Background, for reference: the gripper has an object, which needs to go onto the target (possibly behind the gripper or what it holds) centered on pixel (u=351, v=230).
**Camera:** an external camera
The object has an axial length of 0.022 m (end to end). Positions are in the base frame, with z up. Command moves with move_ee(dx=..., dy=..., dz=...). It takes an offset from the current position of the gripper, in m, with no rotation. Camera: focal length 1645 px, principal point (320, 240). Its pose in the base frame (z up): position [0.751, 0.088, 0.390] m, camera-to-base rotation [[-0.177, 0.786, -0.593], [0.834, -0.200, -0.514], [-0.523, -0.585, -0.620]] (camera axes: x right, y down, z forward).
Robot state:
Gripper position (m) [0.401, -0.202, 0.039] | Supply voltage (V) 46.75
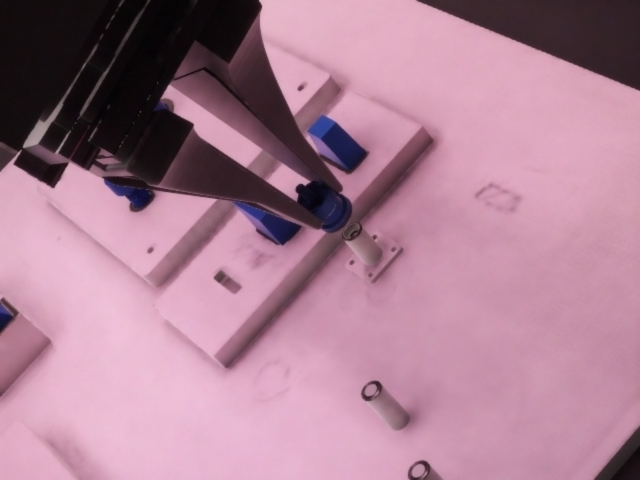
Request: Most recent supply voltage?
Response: 46.75 V
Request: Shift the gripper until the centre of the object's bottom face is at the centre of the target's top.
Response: move_ee(dx=0.000, dy=0.000, dz=-0.010)
